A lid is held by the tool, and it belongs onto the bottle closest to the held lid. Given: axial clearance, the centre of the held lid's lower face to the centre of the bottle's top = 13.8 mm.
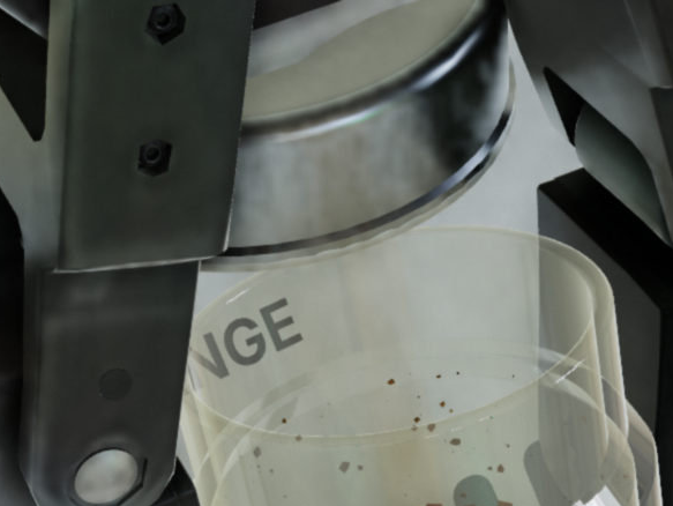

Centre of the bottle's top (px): (384, 323)
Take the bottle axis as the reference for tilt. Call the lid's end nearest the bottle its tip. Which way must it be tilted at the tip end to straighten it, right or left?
right
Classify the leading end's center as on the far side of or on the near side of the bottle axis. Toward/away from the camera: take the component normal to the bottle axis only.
Far side
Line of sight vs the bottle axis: 63°
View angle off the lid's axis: 56°
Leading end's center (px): (265, 117)
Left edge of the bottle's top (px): (164, 370)
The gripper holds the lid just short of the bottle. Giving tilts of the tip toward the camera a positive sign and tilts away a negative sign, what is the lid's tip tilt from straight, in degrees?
-14°
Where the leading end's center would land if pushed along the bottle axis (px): (294, 250)
